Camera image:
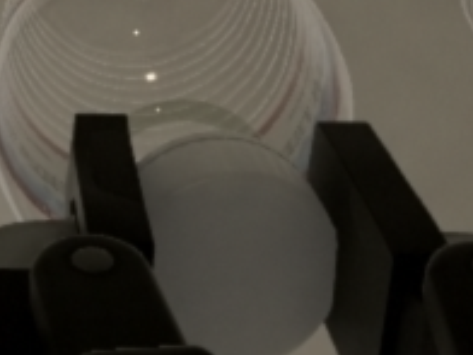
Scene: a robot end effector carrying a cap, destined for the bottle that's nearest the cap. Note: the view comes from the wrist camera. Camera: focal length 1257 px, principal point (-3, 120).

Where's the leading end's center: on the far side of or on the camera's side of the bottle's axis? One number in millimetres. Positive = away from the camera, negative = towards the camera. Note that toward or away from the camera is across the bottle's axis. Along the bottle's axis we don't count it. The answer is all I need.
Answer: -3
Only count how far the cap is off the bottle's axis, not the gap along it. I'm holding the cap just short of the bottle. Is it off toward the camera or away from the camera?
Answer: It's off toward the camera.
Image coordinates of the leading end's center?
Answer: (211, 230)
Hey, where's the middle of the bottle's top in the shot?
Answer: (180, 195)
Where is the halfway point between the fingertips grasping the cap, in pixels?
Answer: (211, 180)
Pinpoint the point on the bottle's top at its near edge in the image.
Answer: (160, 104)
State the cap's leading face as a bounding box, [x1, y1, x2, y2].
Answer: [106, 131, 317, 324]
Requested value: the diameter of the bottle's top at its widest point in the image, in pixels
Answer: 199
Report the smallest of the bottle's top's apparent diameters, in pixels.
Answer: 179
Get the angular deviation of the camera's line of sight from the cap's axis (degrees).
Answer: 23.7
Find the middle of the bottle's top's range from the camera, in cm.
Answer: 19.1 cm
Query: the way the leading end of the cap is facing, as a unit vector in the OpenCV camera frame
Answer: [0.00, -0.29, 0.96]
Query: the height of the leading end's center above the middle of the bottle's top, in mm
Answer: 21
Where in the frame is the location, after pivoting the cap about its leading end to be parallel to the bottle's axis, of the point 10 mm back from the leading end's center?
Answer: (219, 264)
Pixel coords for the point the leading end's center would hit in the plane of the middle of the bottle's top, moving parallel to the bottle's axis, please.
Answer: (197, 171)
